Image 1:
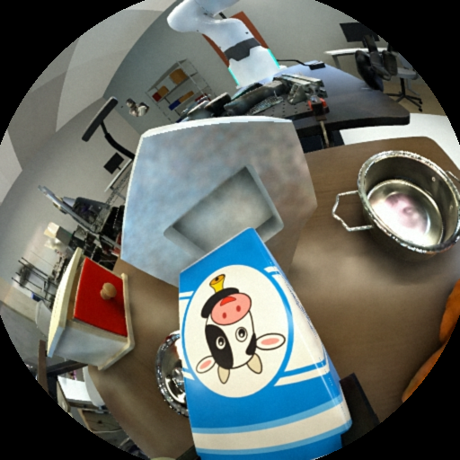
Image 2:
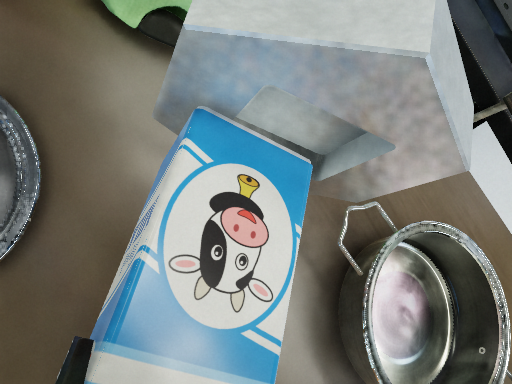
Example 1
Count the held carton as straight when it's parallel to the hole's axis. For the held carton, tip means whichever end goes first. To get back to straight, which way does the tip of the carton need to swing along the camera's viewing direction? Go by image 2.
Toward the camera

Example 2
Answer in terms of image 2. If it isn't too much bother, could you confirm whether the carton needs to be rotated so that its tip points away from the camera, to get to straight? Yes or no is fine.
No

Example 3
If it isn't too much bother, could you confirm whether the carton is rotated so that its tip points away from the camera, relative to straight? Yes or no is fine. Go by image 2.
Yes

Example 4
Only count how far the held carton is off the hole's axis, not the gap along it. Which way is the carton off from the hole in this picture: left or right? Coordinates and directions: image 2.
left

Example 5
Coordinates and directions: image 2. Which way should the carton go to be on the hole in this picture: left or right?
right

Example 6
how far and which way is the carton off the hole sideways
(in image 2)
18.1 mm left

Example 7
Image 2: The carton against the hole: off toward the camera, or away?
away

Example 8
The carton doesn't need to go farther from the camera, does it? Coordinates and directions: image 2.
No, it doesn't.

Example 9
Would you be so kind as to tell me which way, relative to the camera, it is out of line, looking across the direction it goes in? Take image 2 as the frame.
Away from the camera
